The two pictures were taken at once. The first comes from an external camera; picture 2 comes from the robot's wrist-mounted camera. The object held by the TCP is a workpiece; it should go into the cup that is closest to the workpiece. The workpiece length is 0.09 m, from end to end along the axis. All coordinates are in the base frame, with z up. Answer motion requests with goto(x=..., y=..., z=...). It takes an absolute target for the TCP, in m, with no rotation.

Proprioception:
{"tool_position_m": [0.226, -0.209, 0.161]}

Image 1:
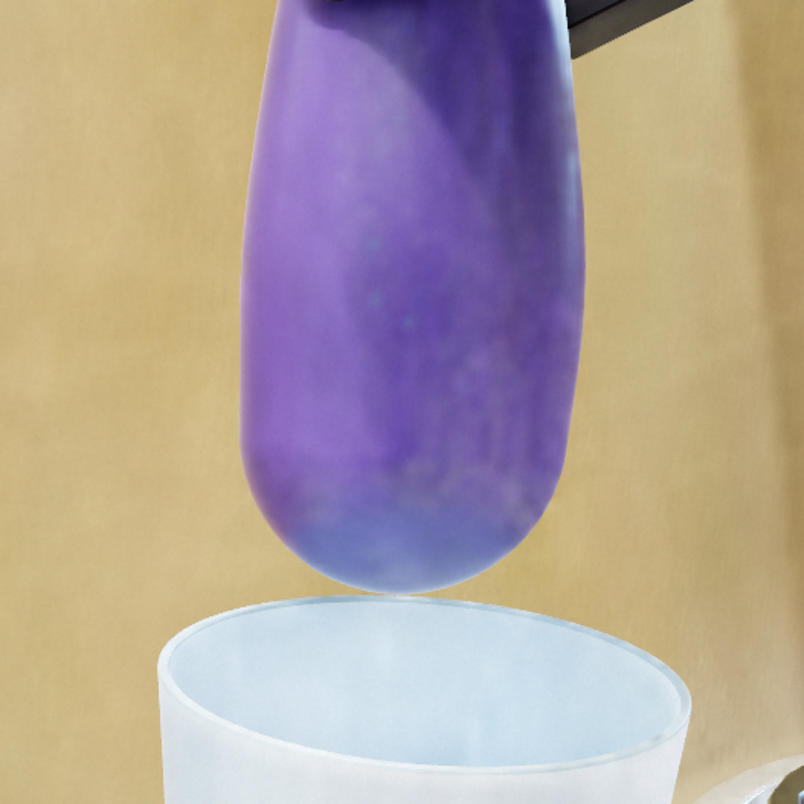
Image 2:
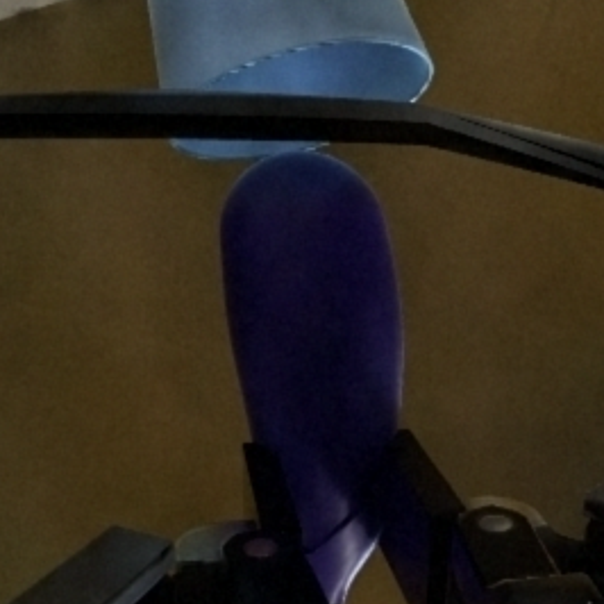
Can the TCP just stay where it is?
goto(x=0.226, y=-0.209, z=0.161)
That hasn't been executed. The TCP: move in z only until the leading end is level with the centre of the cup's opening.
goto(x=0.226, y=-0.209, z=0.156)
